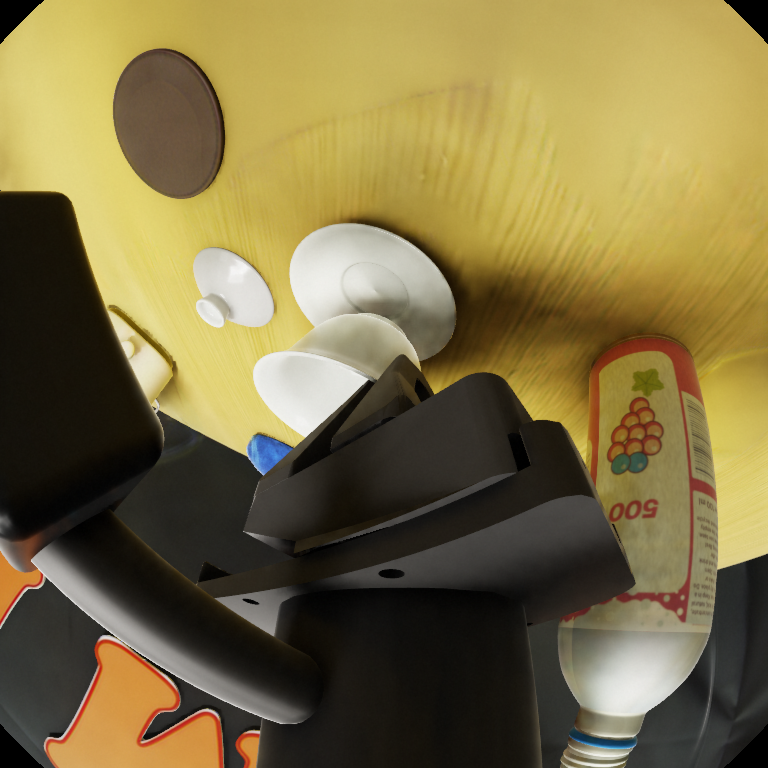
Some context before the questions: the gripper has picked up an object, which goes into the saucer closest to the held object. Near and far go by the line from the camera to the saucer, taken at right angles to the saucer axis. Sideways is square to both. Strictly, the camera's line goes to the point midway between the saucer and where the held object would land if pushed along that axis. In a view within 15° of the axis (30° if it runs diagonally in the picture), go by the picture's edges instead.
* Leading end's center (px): (376, 338)
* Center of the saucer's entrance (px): (366, 304)
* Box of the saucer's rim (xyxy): [294, 231, 448, 360]
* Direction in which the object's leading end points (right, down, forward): [0.34, -0.77, 0.54]
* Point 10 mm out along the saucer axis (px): (359, 316)
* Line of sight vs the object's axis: 51 degrees
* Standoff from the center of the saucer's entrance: 6 mm
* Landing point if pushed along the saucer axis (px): (380, 330)

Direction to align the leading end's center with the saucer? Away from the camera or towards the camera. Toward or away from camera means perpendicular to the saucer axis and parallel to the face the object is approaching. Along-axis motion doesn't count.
Towards

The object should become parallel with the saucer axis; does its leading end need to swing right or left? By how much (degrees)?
Right, 1 degree
